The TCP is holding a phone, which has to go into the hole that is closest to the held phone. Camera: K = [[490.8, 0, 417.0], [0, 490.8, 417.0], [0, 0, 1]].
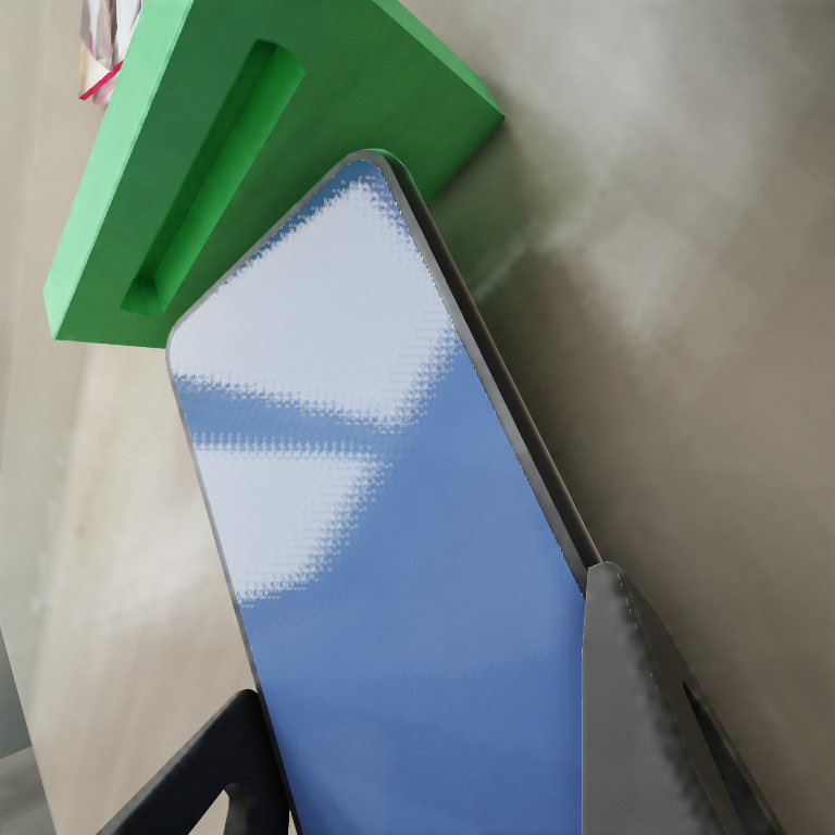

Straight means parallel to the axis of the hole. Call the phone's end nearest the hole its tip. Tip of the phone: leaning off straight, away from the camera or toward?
Toward
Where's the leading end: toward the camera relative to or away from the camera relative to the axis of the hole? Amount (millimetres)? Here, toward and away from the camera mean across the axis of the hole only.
2.6 mm away
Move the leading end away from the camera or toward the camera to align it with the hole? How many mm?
2.6 mm toward
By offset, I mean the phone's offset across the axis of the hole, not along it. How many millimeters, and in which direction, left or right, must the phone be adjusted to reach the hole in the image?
10.0 mm, left
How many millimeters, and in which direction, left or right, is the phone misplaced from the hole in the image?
10.0 mm, right
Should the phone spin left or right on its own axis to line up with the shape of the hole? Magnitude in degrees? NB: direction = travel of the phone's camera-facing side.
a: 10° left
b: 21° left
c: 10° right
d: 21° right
a
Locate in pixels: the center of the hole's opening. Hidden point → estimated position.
(198, 207)
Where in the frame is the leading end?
(263, 251)
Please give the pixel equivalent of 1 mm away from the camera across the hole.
3.7
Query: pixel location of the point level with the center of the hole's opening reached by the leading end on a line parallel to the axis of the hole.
(245, 206)
